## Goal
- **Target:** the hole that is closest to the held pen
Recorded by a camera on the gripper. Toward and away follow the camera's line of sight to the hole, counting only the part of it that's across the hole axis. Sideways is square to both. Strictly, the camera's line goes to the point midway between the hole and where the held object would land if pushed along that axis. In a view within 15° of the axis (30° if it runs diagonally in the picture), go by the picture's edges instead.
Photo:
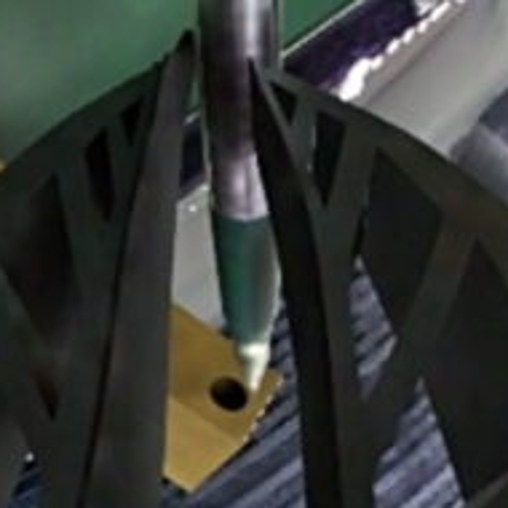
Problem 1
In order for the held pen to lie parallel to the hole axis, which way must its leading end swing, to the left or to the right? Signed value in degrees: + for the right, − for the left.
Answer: -21
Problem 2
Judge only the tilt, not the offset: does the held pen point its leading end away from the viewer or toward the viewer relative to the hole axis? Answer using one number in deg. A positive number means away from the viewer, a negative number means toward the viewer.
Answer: 15
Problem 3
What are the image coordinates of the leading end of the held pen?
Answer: (254, 392)
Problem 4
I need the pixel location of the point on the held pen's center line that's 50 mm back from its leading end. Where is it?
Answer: (245, 217)
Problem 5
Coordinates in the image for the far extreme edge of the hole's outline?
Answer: (239, 382)
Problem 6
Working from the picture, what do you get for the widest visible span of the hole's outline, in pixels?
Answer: 41 px
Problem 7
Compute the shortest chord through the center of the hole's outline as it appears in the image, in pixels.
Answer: 32 px
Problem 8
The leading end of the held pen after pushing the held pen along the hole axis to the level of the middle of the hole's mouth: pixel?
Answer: (247, 398)
